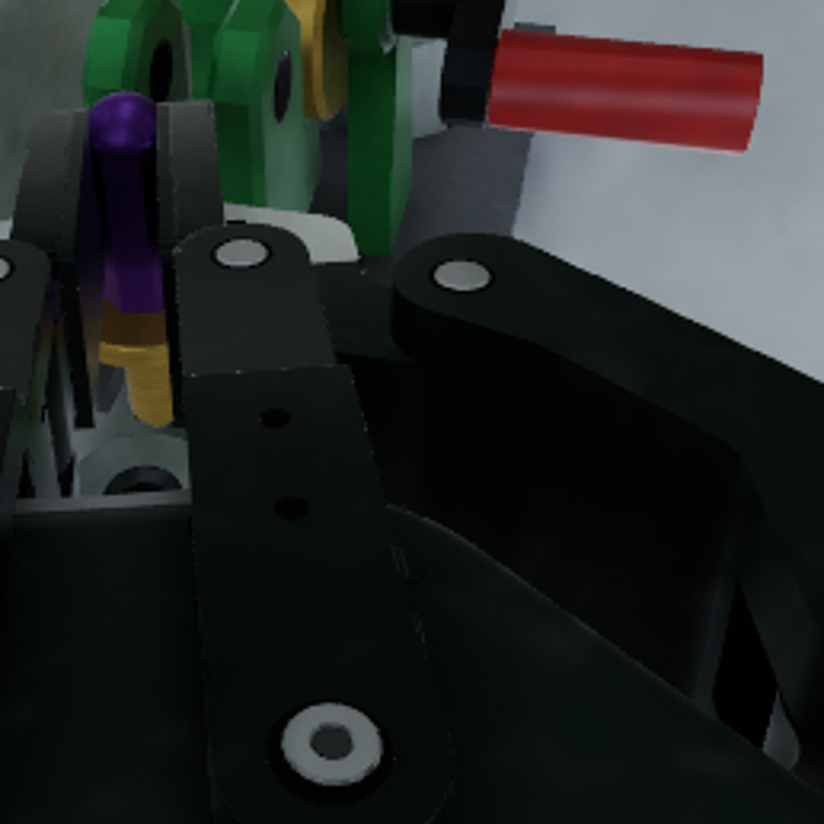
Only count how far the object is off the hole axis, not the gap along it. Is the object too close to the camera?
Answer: No.

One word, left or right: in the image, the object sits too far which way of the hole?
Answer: right

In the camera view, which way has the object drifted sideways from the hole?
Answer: To the right

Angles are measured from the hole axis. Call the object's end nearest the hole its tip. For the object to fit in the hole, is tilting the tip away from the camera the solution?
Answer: No
